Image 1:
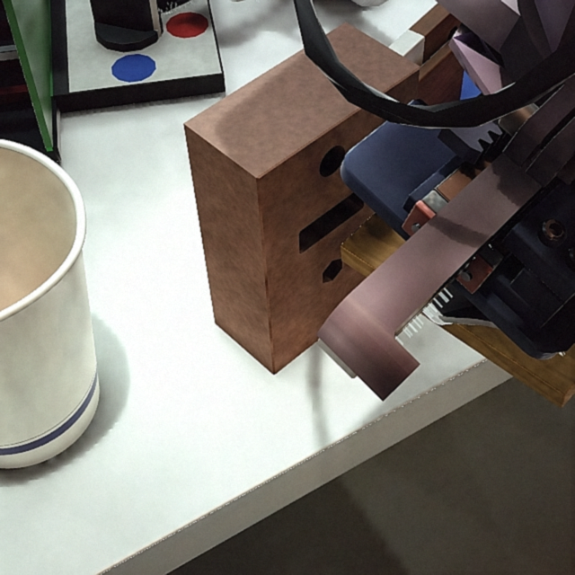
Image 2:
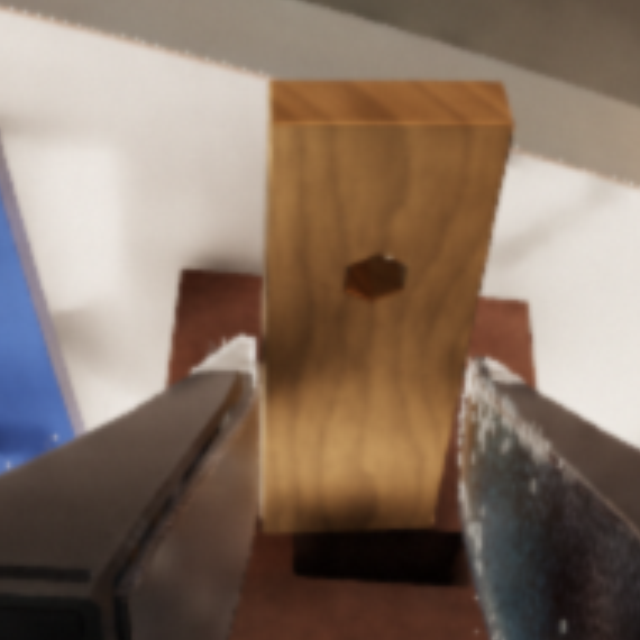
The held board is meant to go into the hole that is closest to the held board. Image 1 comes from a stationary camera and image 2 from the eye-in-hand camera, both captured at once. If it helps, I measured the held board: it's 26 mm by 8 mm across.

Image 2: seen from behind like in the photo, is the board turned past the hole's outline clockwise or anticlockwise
anticlockwise
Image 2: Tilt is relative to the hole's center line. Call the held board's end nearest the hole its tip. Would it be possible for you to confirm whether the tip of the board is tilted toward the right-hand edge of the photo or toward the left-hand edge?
It is tilted toward the right-hand edge.
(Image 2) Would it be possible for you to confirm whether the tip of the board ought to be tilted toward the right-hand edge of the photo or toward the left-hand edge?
It ought to be tilted toward the left-hand edge.
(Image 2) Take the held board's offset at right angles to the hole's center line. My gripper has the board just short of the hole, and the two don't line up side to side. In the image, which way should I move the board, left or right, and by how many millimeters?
Right, 7.3 mm
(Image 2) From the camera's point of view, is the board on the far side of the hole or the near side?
The far side
